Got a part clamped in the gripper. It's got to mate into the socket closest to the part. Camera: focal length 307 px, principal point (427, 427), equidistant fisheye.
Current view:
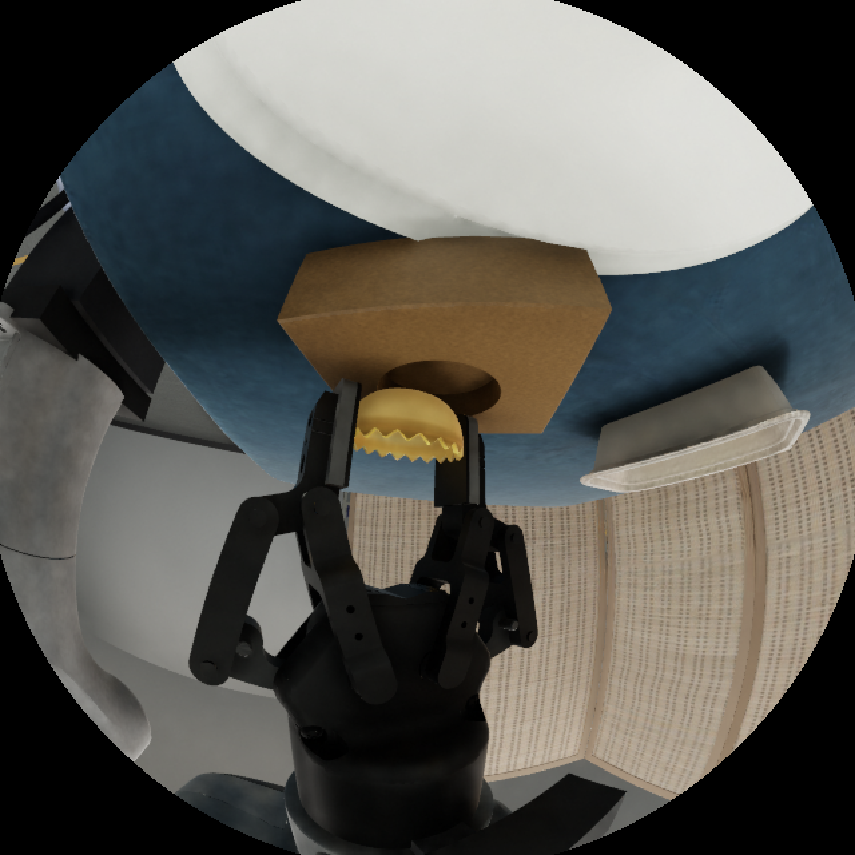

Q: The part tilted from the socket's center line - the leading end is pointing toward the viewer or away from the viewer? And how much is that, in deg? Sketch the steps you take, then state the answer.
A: If it were straight, the part would be seen about 64° from end-on
It's seen about 70° from end-on
Its back end leans 70 - 64 = 6° away from the viewer, so its leading end points toward the viewer
Final answer: 6° toward

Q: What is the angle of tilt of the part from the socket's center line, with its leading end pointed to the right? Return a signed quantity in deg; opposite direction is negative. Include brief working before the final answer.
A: Leading end at (408, 399)
20 mm back along its center line: (401, 448)
If it were straight, that would be at (404, 447)
The difference has a component of 3.1 px to the left
At about 2.64 px/mm, that's 3.1 / 2.64 = 1.2 mm
Its back end leans asin(1.2 / 20) = 3° that way, so its leading end points to the right
Final answer: 3

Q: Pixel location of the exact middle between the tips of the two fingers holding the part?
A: (403, 417)

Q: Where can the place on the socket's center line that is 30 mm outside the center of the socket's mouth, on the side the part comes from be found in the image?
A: (435, 468)

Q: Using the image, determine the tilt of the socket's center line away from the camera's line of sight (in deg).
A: 63

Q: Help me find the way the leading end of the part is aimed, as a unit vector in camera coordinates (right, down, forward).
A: [0.11, -0.96, 0.26]

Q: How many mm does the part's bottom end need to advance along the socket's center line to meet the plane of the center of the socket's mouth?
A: 2.1 mm

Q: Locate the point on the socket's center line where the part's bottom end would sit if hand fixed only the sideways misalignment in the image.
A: (438, 399)

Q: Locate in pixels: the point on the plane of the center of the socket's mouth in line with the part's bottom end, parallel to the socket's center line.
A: (408, 394)
